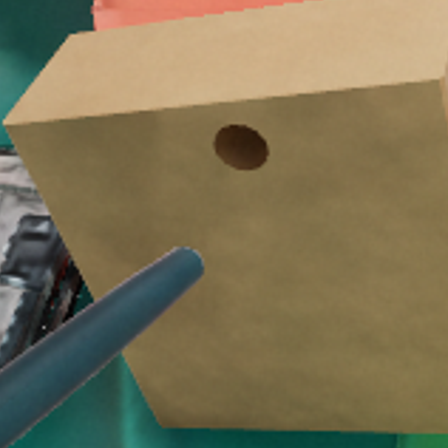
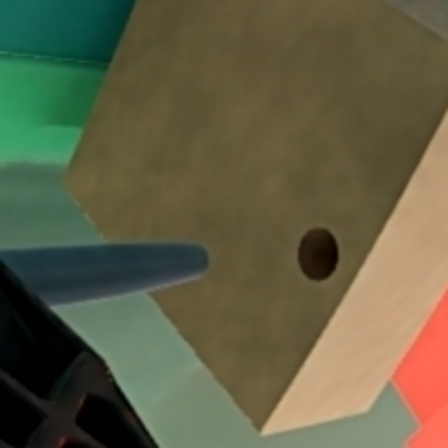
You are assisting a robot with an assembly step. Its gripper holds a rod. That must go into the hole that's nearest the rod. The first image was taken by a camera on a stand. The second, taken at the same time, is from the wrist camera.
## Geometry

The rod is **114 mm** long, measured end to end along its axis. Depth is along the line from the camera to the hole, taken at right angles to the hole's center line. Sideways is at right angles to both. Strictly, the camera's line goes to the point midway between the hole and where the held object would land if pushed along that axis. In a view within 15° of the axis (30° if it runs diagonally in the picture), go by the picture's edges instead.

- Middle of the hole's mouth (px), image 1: [241, 148]
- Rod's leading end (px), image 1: [191, 261]
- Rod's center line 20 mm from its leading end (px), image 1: [98, 334]
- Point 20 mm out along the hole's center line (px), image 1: [201, 235]
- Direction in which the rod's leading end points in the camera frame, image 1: [0.47, -0.40, 0.79]
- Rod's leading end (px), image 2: [196, 260]
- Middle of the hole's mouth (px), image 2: [317, 254]
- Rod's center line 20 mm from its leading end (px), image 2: [115, 270]
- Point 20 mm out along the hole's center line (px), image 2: [223, 259]
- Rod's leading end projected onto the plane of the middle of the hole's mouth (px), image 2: [316, 254]
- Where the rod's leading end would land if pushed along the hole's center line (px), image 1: [242, 148]
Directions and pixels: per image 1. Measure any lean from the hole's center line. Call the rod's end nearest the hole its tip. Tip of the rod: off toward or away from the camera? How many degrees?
Away, 8°
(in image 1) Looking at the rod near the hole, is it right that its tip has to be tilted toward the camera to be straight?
Yes
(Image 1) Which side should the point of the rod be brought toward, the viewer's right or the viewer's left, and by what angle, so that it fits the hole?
The viewer's left, 18°
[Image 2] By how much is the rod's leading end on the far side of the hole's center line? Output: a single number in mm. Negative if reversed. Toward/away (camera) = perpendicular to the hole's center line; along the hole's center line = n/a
0.2
